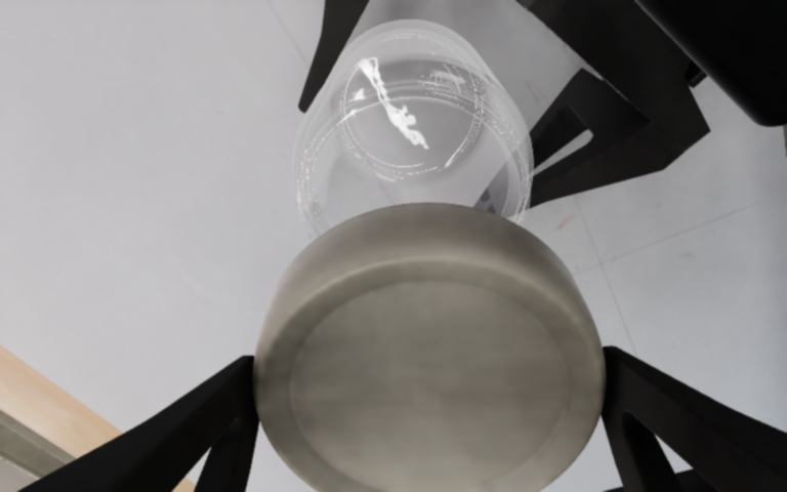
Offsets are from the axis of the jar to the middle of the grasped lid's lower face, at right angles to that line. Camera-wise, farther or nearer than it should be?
Farther
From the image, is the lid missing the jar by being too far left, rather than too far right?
No
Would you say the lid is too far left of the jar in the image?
No
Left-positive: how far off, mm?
-1.1 mm
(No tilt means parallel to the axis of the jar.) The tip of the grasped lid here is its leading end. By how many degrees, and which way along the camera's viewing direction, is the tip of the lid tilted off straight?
9° away from the camera
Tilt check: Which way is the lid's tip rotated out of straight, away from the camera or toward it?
The tip is rotated 9° away from the camera.
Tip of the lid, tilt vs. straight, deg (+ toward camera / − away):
-9°
